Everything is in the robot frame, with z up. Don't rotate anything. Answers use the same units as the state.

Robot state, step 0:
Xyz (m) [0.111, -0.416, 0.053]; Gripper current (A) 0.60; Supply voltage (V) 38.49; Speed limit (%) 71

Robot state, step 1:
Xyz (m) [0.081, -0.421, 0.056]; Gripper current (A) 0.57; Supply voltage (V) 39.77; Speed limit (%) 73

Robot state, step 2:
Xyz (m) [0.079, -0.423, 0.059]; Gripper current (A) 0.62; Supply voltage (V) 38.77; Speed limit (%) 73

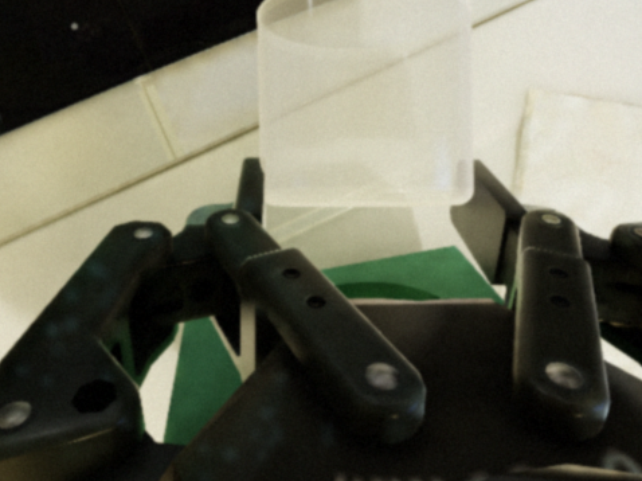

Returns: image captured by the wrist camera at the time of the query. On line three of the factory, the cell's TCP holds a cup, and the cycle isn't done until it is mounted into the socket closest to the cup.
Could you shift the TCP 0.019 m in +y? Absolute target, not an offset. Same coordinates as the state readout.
[0.079, -0.404, 0.059]

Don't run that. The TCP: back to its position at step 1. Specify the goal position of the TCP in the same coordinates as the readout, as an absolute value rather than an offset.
[0.081, -0.421, 0.056]
